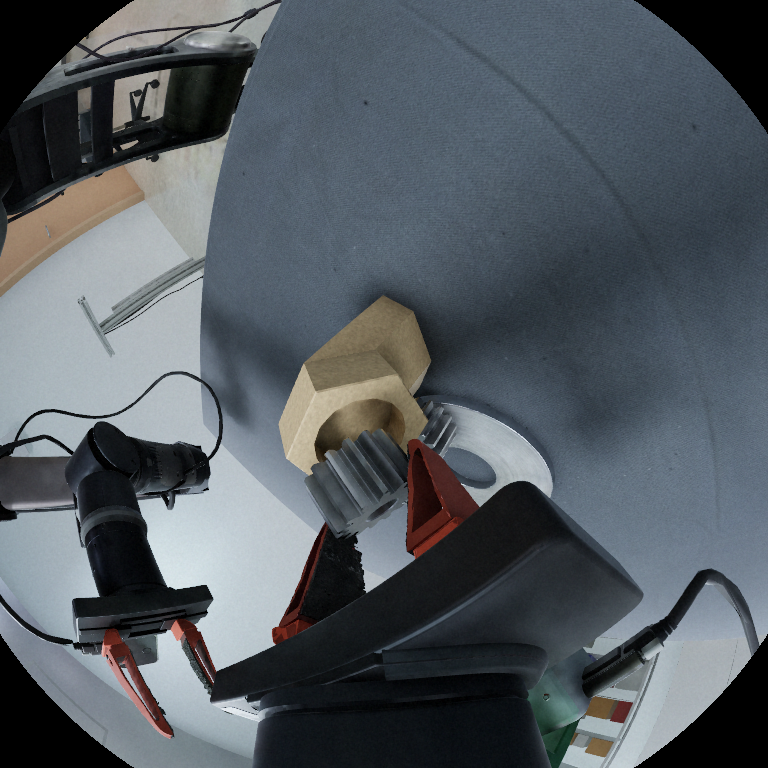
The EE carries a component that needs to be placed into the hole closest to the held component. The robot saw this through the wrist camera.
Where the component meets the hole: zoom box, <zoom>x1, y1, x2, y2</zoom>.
<zoom>190, 330, 420, 560</zoom>
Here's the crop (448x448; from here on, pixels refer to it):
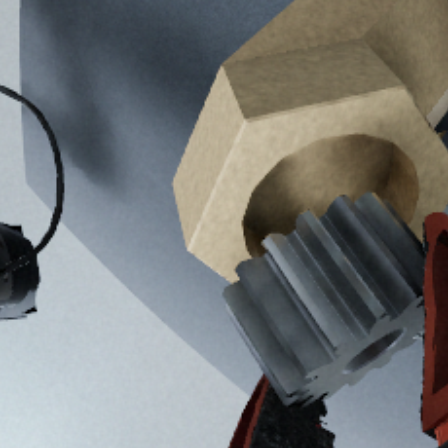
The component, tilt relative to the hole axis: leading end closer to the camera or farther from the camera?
Closer
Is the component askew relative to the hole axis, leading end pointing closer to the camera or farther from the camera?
Closer
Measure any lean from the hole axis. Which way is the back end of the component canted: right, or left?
It's canted right.
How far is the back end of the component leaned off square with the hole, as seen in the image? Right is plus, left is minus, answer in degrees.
8.1°
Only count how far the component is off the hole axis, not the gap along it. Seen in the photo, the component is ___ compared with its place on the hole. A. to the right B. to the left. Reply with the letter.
B
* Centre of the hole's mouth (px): (334, 214)
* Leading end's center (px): (307, 257)
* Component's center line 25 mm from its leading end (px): (374, 350)
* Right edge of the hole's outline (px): (417, 172)
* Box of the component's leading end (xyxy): [222, 190, 386, 314]
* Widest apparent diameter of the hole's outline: 186 px
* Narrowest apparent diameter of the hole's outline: 135 px
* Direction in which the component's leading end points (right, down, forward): [-0.57, -0.66, 0.49]
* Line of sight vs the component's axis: 68.1°
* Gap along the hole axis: 9.4 mm
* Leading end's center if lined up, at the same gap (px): (349, 240)
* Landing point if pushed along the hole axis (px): (295, 230)
